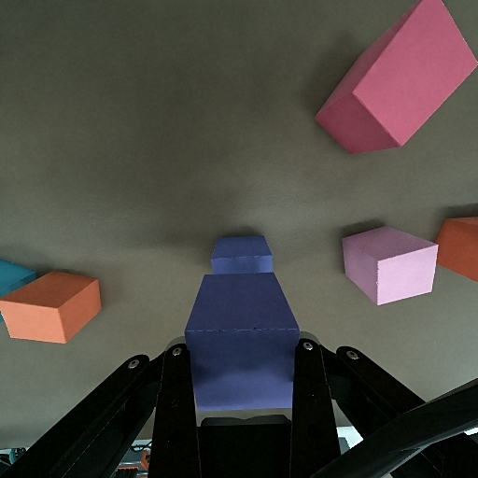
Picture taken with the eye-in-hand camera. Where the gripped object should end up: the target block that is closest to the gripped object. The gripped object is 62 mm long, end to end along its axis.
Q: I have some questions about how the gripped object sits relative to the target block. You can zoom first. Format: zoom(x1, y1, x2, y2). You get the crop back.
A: zoom(120, 200, 320, 400)
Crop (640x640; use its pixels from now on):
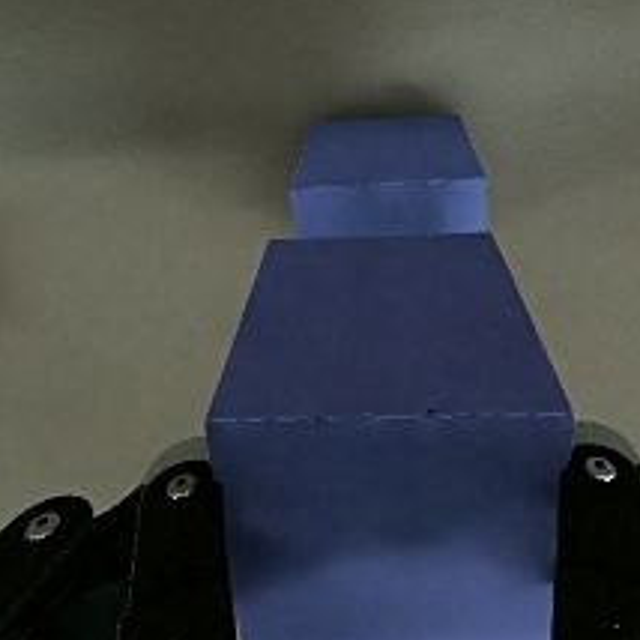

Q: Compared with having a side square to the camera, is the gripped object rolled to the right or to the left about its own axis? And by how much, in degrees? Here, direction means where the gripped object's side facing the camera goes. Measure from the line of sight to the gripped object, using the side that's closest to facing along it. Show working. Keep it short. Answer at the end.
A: Across its leading end, its midline runs from (278,332) to (490,321)
Square to the camera, that would run from (278,331) to (490,322)
So it's rolled about 1° to the left
So: Left, 1°

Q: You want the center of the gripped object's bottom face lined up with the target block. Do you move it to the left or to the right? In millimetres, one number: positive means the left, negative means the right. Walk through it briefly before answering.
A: Leading end at (384,327), target block at (394,265)
Gap along the axis ≈ 25.5 mm
Pushed straight on, it lands at (382,270)
Its miss has a component of 12.5 px to the left
Scale that way ≈ 3.01 px/mm
Offset = 12.5 / 3.01 = 4.2 mm
So: -4.2

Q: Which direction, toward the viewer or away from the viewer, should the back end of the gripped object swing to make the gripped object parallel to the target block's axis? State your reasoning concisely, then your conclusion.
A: Leading end at (384,327)
50 mm back along its center line: (391,494)
If it were straight, that would be at (393,516)
The difference has a component of 20.1 px toward the viewer
At about 3.37 px/mm, that's 20.1 / 3.37 = 6.0 mm
Its back end leans asin(6.0 / 50) = 7° that way, so its leading end points away from the viewer
So: Away

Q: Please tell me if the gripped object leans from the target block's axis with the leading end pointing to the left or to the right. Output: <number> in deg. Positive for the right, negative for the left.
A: 0
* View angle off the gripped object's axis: 37°
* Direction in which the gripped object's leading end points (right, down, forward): [-0.02, -0.26, 0.97]
